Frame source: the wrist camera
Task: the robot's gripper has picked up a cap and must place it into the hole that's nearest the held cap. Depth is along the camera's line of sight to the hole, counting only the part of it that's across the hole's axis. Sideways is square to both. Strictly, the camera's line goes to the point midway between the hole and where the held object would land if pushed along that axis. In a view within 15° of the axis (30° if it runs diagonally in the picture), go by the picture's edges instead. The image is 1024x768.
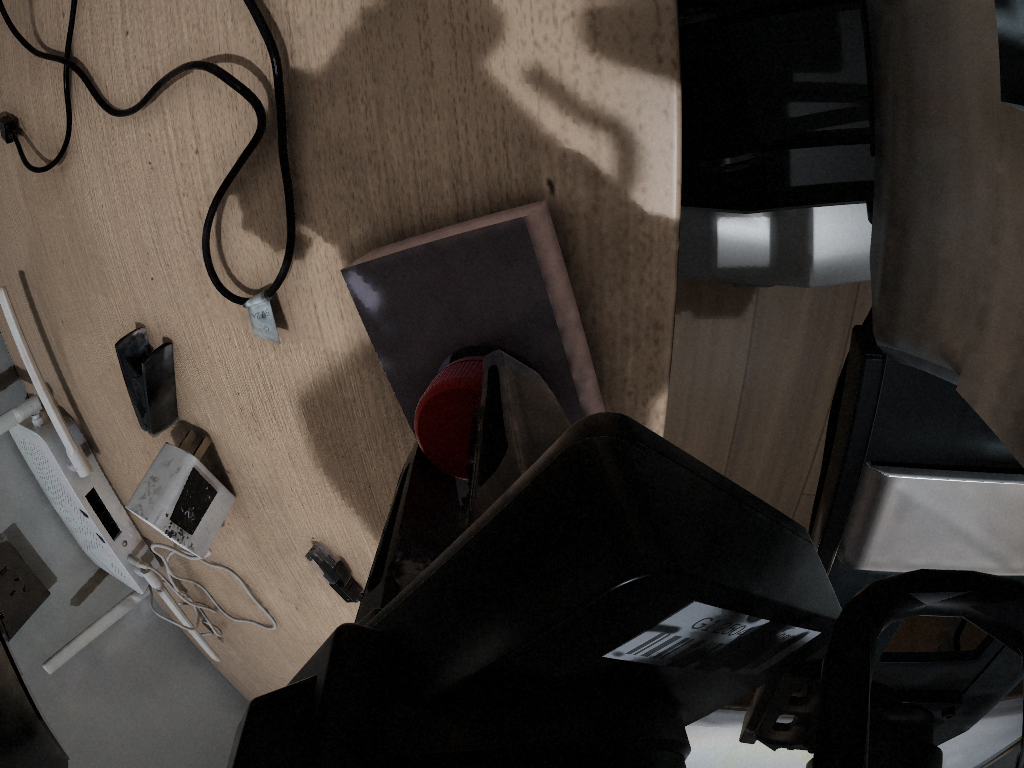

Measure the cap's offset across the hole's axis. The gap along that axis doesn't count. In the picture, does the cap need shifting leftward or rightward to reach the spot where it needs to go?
It needs shifting rightward.
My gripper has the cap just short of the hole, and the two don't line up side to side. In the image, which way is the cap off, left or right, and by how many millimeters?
Left, 1.8 mm
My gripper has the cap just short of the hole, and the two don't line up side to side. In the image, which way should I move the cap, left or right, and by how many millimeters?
Right, 1.8 mm
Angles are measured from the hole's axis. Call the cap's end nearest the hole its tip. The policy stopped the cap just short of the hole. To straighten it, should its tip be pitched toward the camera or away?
Its tip should be pitched toward the camera.
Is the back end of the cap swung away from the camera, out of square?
No
